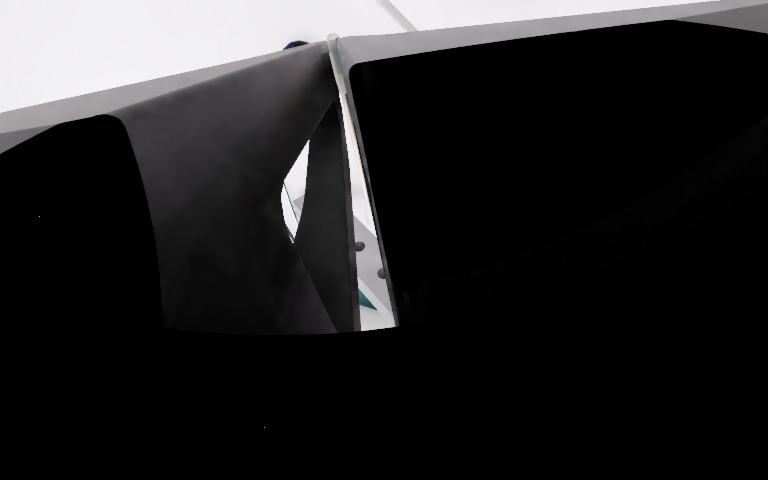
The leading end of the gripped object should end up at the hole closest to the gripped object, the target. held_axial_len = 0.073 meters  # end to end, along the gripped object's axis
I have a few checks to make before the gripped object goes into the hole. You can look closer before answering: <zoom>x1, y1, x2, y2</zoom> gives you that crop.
<zoom>270, 120, 450, 300</zoom>
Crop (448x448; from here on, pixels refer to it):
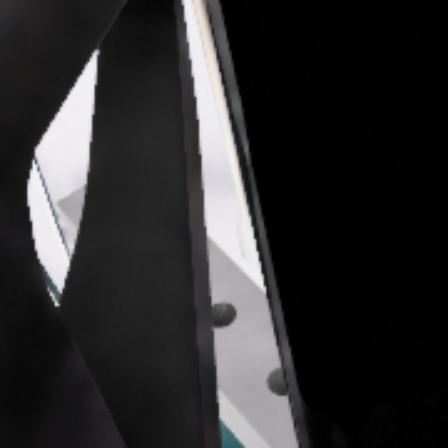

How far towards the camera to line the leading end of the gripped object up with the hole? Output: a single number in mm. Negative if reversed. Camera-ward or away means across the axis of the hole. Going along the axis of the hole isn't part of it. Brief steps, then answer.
Leading end at (258, 259), hole at (283, 381)
Gap along the axis ≈ 40.2 mm
Pushed straight in, it lands at (285, 393)
Its miss has a component of 12.5 px closer to the camera
Scale that way ≈ 4.66 px/mm
Offset = 12.5 / 4.66 = 2.7 mm
Final answer: -2.7

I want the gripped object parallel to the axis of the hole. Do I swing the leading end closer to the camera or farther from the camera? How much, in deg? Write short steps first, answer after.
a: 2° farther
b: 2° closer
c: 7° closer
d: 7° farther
Leading end at (258, 259)
30 mm back along its center line: (230, 131)
If it were straight, that would be at (227, 109)
The difference has a component of 20.5 px closer to the camera
At about 5.63 px/mm, that's 20.5 / 5.63 = 3.6 mm
Its rear end leans asin(3.6 / 30) = 7° that way, so its leading end points farther from the camera
Final answer: c

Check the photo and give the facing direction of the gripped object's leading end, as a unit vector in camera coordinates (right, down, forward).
[0.09, 0.48, 0.87]

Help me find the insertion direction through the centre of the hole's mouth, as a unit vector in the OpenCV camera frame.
[0.10, 0.58, 0.81]
